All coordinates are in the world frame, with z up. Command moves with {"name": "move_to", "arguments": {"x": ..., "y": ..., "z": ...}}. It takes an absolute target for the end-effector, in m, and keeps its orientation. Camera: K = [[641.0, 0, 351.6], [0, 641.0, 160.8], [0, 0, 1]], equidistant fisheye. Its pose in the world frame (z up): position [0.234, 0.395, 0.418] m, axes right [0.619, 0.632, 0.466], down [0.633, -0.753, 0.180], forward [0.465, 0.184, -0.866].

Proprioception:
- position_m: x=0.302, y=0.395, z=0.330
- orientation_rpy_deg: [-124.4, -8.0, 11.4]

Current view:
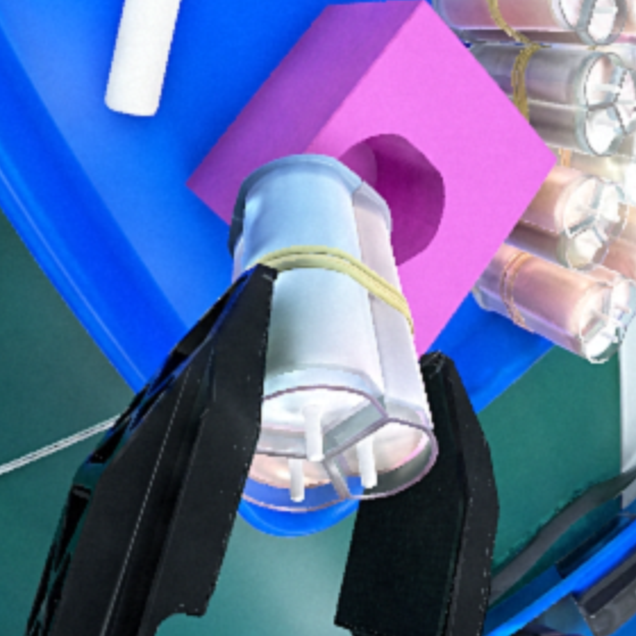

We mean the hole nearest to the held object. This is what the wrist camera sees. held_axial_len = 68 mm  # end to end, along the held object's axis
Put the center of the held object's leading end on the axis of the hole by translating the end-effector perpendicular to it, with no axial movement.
{"name": "move_to", "arguments": {"x": 0.321, "y": 0.413, "z": 0.330}}
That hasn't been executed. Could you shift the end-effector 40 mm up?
{"name": "move_to", "arguments": {"x": 0.302, "y": 0.395, "z": 0.370}}
